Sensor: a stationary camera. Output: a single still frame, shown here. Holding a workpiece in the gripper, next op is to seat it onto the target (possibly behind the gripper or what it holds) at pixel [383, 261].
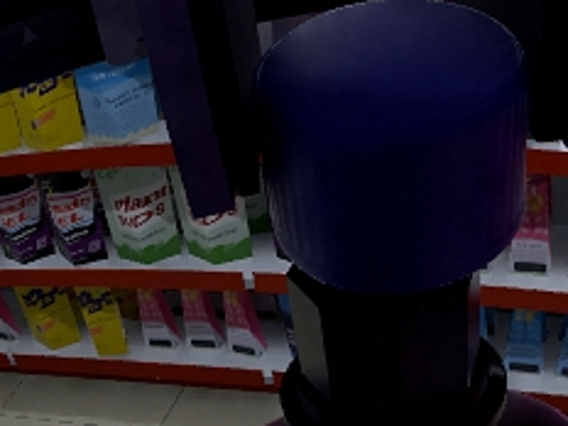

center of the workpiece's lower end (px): [398, 200]
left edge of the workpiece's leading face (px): [273, 214]
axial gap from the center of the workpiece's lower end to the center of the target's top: 0.0074 m
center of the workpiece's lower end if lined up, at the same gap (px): [380, 204]
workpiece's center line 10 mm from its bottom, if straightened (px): [396, 116]
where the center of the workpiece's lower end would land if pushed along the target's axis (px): [401, 256]
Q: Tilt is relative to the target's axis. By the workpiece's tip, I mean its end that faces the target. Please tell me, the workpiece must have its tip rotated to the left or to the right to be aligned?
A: To the left.
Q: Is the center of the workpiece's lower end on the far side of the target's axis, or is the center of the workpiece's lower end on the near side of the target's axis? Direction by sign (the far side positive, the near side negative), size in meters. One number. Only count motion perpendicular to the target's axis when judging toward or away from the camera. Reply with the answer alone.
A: 0.0007
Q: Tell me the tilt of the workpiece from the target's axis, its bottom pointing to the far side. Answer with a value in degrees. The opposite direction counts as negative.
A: 17
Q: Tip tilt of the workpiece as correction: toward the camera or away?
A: As correction, the tip should be tilted 17° toward the camera.
